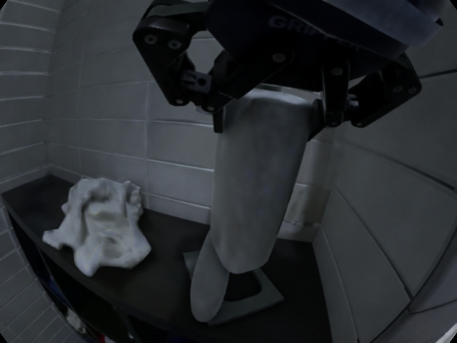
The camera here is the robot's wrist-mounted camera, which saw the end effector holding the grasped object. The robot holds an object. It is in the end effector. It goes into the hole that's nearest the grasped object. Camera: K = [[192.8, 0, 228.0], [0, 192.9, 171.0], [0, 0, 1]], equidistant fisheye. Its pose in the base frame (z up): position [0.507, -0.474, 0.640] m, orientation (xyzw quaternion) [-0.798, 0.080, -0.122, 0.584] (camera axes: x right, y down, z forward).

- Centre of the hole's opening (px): [232, 275]
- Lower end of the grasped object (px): [237, 247]
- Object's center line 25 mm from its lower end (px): [240, 234]
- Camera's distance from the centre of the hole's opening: 26.4 cm
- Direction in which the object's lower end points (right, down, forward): [-0.09, 0.88, 0.46]
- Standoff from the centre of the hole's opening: 36 mm
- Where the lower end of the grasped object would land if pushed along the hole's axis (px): [234, 266]
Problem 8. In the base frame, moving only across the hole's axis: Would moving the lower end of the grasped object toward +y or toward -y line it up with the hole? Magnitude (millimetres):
-y, 15 mm
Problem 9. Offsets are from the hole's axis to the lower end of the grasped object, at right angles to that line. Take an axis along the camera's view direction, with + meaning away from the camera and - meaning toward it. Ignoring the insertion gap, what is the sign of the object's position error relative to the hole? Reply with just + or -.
+
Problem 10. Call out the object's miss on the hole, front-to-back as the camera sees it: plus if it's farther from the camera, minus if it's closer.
+16 mm
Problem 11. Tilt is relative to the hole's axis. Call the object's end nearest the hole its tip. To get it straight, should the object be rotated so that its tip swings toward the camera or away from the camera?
Toward the camera
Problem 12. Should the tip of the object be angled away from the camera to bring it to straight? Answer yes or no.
no
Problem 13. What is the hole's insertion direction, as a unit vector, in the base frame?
[0.00, 0.00, -1.00]
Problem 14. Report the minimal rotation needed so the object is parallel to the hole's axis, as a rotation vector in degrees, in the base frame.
[-10, 3, 0]
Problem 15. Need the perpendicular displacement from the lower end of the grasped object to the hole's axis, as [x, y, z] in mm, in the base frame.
[-7.2, -14.8, 0.0]
